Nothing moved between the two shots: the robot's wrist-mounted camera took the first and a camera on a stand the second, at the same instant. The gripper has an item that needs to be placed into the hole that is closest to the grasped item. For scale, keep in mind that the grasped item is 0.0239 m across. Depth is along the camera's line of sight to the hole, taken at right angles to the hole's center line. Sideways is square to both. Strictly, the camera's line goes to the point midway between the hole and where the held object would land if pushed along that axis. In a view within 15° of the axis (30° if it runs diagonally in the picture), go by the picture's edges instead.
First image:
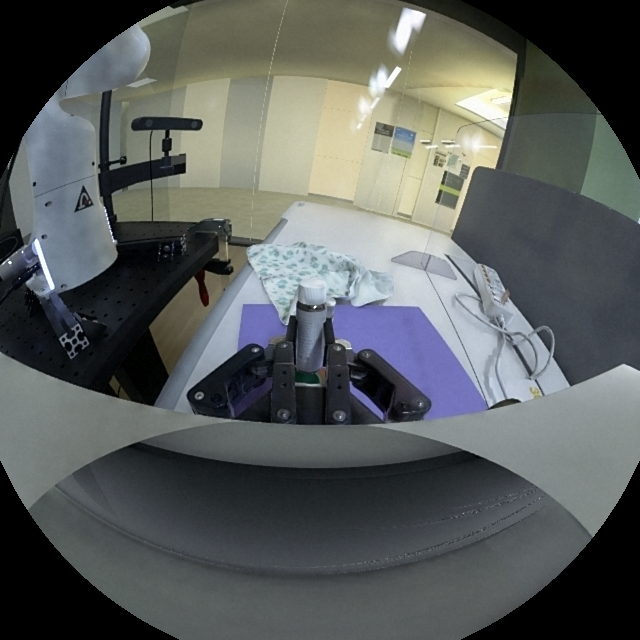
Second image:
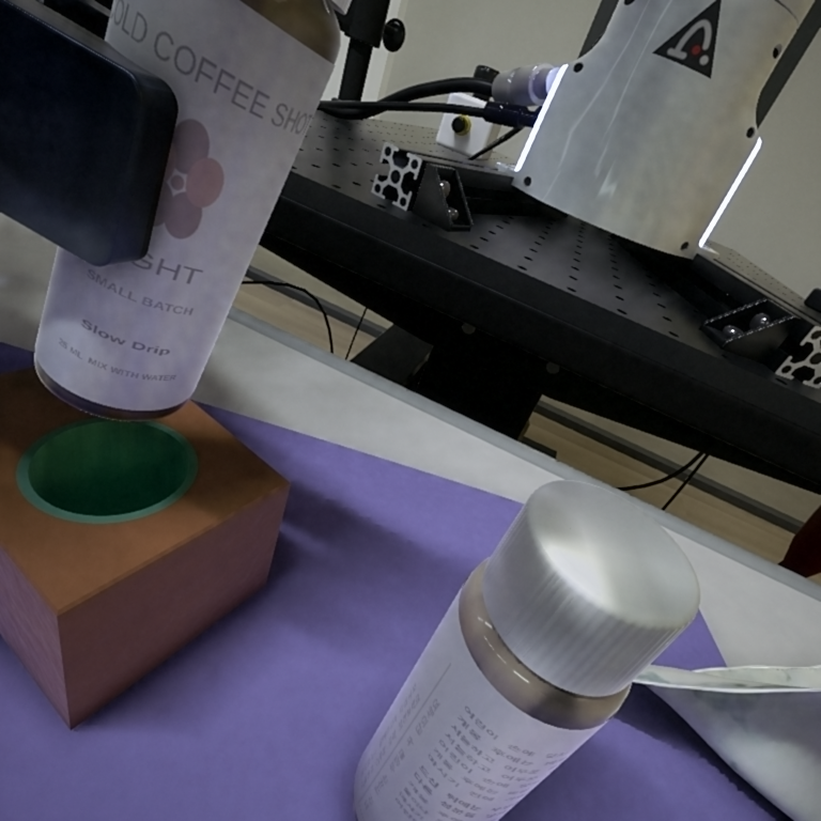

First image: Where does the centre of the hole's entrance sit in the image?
(305, 380)

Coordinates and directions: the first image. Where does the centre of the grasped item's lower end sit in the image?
(308, 366)

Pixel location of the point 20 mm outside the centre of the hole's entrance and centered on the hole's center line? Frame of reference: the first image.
(308, 367)

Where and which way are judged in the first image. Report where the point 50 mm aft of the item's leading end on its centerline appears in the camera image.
(310, 316)

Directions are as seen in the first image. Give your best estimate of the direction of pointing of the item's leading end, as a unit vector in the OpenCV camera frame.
[-0.06, 0.89, 0.44]

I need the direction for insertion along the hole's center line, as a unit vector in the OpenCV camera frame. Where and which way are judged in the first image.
[-0.16, 0.77, 0.62]

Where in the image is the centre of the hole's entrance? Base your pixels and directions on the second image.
(114, 463)

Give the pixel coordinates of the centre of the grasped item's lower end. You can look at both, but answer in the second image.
(117, 379)

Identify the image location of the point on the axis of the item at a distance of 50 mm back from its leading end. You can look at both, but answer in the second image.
(217, 80)

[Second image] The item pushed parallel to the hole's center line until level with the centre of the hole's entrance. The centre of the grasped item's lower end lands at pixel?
(117, 464)

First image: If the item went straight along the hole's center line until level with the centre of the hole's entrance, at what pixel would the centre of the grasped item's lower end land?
(305, 379)

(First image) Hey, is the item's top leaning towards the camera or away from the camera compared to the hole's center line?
away

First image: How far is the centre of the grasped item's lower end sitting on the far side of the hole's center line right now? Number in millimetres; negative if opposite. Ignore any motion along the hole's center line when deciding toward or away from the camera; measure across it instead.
0.6

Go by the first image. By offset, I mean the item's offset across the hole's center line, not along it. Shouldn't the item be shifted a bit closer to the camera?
Yes

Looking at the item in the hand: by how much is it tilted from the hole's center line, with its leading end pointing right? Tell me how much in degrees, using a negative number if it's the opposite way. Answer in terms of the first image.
6.5

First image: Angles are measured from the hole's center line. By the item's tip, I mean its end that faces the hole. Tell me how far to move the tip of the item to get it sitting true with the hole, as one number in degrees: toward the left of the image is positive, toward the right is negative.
6.5°
